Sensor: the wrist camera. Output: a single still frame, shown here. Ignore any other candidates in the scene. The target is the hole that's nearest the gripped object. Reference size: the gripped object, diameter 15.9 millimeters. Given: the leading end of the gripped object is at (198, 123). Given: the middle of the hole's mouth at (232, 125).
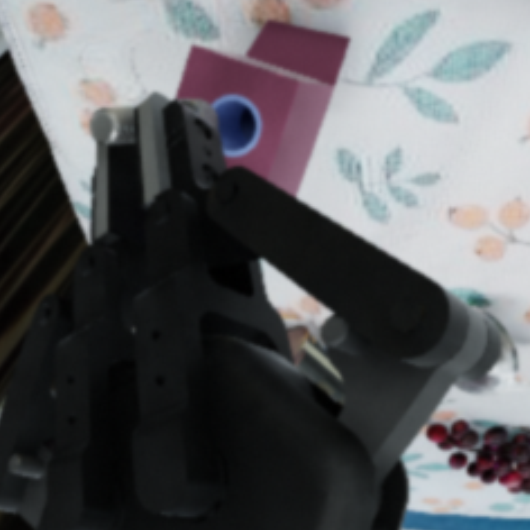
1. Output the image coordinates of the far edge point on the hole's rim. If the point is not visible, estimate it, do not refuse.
(209, 127)
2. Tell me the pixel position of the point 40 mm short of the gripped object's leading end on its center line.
(123, 125)
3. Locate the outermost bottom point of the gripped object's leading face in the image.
(200, 148)
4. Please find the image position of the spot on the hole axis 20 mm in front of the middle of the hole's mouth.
(208, 127)
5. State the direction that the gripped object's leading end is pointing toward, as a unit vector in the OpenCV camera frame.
[0.48, -0.03, 0.88]
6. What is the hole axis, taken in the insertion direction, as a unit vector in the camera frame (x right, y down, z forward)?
[0.40, -0.05, 0.92]
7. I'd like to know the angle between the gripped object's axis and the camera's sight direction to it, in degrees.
30.5°
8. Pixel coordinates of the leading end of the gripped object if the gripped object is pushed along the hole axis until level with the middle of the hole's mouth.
(217, 122)
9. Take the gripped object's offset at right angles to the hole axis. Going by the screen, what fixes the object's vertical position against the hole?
Bring it lower
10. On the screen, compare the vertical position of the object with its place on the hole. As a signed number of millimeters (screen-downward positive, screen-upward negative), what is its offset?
-1.5 mm
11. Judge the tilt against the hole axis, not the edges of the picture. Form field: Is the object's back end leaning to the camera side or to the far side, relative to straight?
The back end leans 5.0° to the far side.
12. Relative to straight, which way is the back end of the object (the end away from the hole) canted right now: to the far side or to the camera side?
Far side
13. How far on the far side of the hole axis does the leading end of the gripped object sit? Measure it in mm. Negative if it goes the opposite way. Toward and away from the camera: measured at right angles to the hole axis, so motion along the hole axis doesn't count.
5.4
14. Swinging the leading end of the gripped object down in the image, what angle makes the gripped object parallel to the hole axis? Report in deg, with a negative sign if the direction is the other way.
-1.3
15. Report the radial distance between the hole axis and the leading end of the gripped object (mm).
5.6 mm
